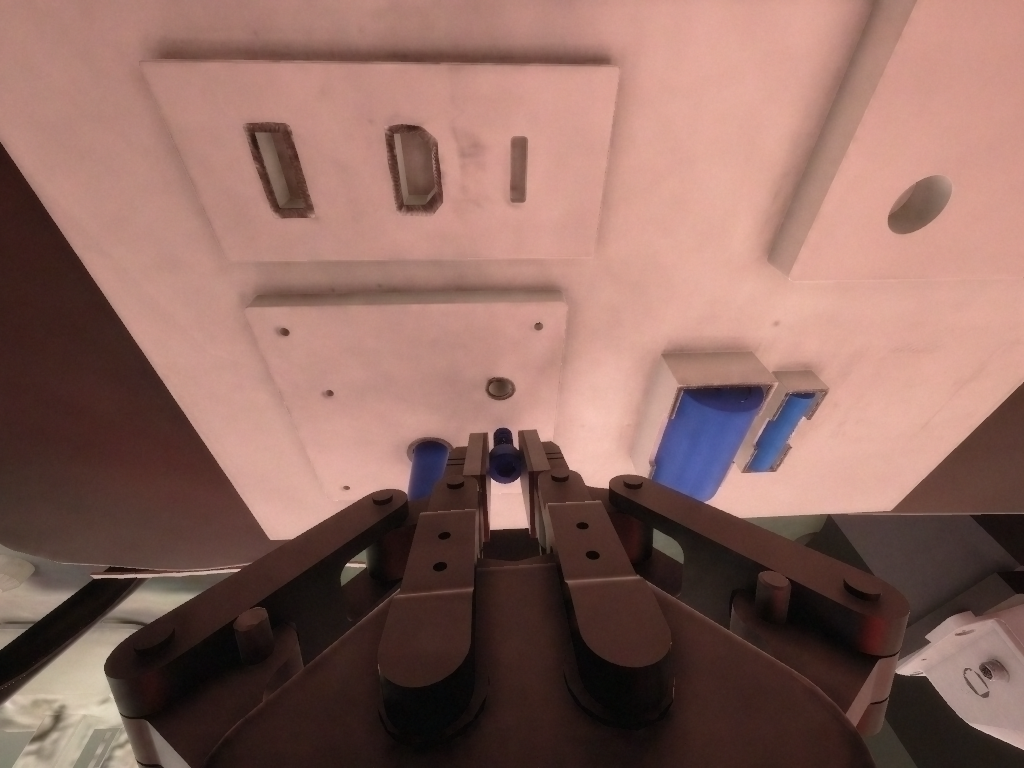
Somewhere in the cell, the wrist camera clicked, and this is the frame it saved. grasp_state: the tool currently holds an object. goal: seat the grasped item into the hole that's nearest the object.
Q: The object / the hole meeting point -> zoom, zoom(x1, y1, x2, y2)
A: zoom(420, 350, 620, 550)
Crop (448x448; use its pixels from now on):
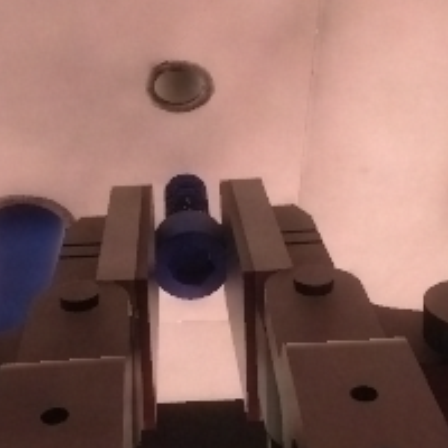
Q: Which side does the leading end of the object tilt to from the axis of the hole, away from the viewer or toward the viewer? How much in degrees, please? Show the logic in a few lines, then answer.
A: Leading end at (185, 192)
20 mm back along its center line: (189, 242)
If it were straight, that would be at (190, 276)
The difference has a component of 27.5 px toward the viewer
At about 3.75 px/mm, that's 27.5 / 3.75 = 7.3 mm
Its back end leans asin(7.3 / 20) = 21° that way, so its leading end points away from the viewer
Final answer: Away, 21°
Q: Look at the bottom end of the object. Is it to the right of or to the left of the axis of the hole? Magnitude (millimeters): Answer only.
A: Right, 0.1 mm
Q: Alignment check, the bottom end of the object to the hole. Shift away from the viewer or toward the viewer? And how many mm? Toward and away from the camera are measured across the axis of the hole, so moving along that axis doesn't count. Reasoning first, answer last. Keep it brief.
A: Leading end at (185, 192), hole at (178, 87)
Gap along the axis ≈ 6.9 mm
Pushed straight in, it lands at (183, 166)
Its miss has a component of 79.1 px away from the viewer
Scale that way ≈ 3.89 px/mm
Offset = 79.1 / 3.89 = 20.3 mm
Final answer: Toward, 20.3 mm
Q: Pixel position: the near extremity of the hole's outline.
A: (177, 68)
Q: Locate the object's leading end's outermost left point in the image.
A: (163, 193)
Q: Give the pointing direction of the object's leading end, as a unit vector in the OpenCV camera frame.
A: [-0.05, -0.31, 0.95]
